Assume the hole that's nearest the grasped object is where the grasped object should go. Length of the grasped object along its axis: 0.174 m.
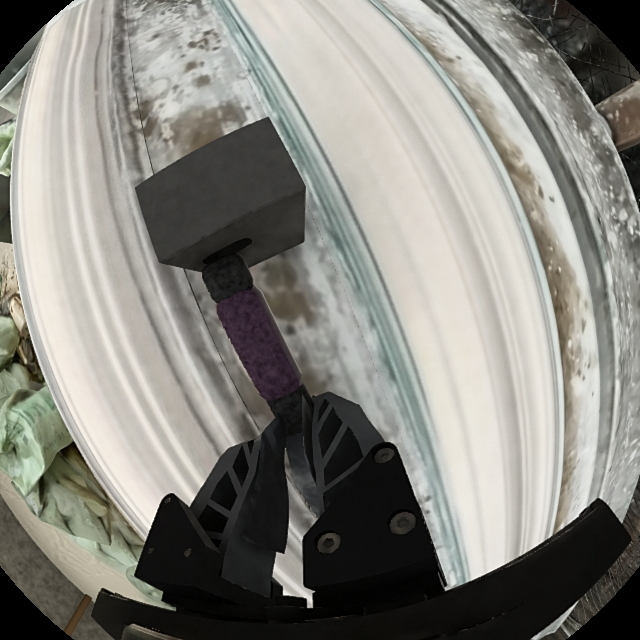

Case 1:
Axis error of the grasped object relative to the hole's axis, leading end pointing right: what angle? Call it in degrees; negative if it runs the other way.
0
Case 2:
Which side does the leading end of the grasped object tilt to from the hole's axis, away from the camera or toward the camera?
toward
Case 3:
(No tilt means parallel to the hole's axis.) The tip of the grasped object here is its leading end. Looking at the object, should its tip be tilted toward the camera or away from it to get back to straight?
away
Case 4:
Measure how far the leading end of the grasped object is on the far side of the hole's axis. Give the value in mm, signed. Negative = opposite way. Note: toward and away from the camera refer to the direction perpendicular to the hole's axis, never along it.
1.6
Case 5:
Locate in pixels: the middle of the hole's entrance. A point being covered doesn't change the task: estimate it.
(227, 251)
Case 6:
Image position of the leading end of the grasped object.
(218, 259)
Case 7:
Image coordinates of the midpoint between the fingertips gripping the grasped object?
(292, 400)
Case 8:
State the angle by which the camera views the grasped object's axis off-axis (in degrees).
83
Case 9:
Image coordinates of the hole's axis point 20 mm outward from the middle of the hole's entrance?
(248, 297)
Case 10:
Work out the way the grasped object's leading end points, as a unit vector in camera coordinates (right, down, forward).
[-0.40, -0.89, -0.22]
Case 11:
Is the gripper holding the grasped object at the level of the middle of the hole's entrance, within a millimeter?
yes
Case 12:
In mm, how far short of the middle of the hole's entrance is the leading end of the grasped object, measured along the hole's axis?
0.9 mm
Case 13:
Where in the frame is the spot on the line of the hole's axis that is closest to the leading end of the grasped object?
(228, 253)
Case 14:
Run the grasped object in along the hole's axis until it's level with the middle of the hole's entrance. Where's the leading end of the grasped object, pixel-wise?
(218, 257)
